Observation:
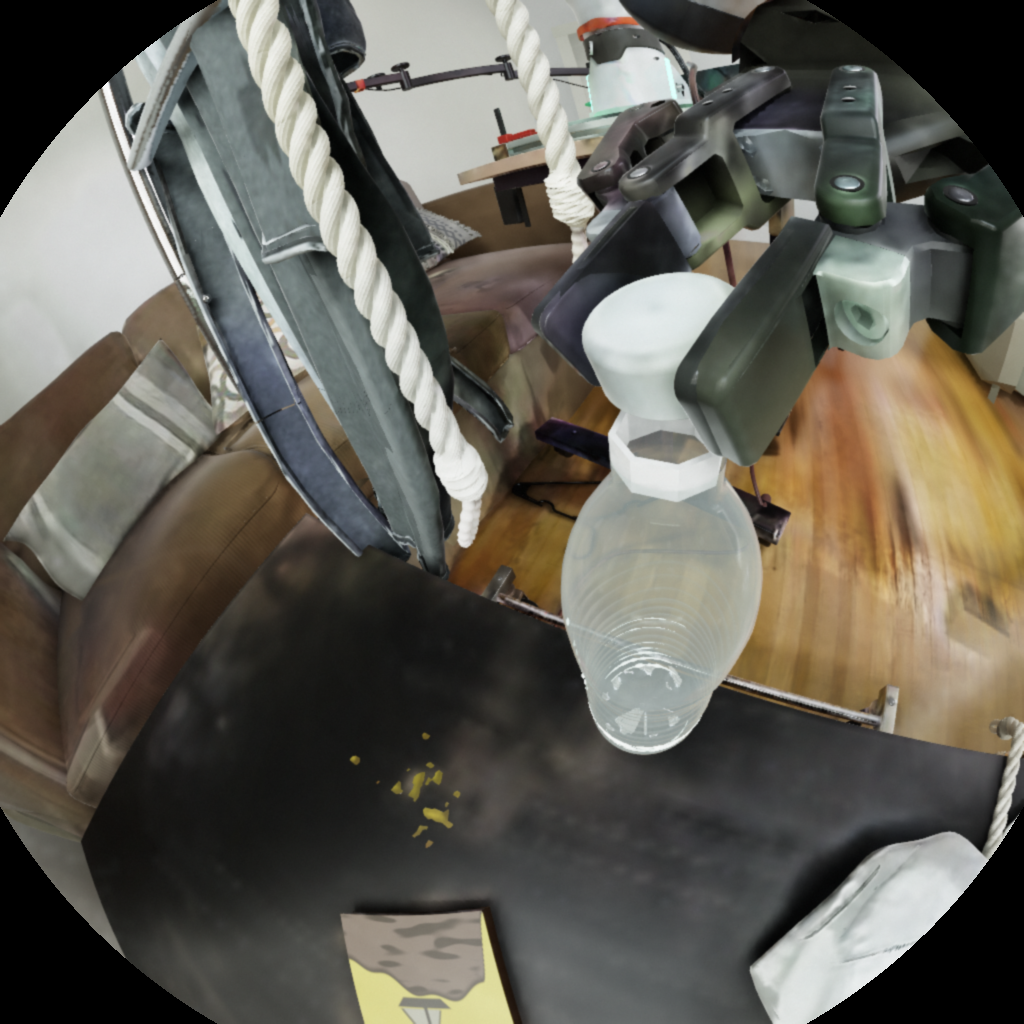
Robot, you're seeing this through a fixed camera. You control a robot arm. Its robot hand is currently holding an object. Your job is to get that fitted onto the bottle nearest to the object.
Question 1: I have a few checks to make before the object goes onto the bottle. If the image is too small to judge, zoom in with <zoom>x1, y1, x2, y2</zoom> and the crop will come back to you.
<zoom>540, 290, 790, 540</zoom>
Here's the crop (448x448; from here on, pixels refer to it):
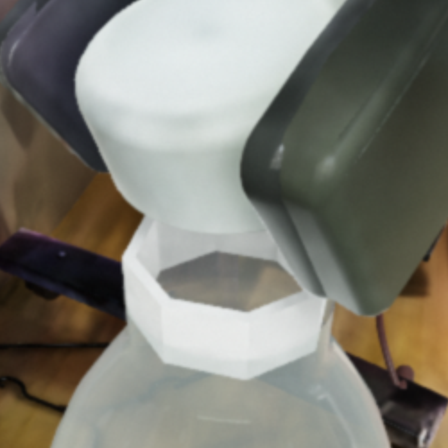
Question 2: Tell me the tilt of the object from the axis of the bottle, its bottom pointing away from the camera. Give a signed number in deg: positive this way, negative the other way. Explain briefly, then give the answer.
If it were straight, the object would be seen about 63° from end-on
It's seen about 52° from end-on
Its tail end leans 63 - 52 = 11° nearer to the camera, so its bottom points further from the camera
So: +11
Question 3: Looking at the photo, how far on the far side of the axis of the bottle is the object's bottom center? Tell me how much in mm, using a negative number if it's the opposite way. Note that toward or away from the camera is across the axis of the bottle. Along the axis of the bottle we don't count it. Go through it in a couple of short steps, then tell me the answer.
Bottom at [244, 131], bottle at [229, 248]
Gap along the axis ≈ 13.1 mm
Pushed straight on, it lands at [245, 235]
Its miss has a component of 13.7 px further from the camera
Scale that way ≈ 5.23 px/mm
Offset = 13.7 / 5.23 = 2.6 mm
So: +2.6
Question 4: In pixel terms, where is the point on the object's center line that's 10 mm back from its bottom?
[221, 52]
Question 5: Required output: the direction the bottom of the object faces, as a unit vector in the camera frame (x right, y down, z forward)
[0.47, 0.51, 0.72]
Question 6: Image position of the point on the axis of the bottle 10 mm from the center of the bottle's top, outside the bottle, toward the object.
[227, 170]
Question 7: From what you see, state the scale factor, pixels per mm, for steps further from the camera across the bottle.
5.4
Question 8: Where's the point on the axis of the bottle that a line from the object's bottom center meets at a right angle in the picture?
[226, 143]
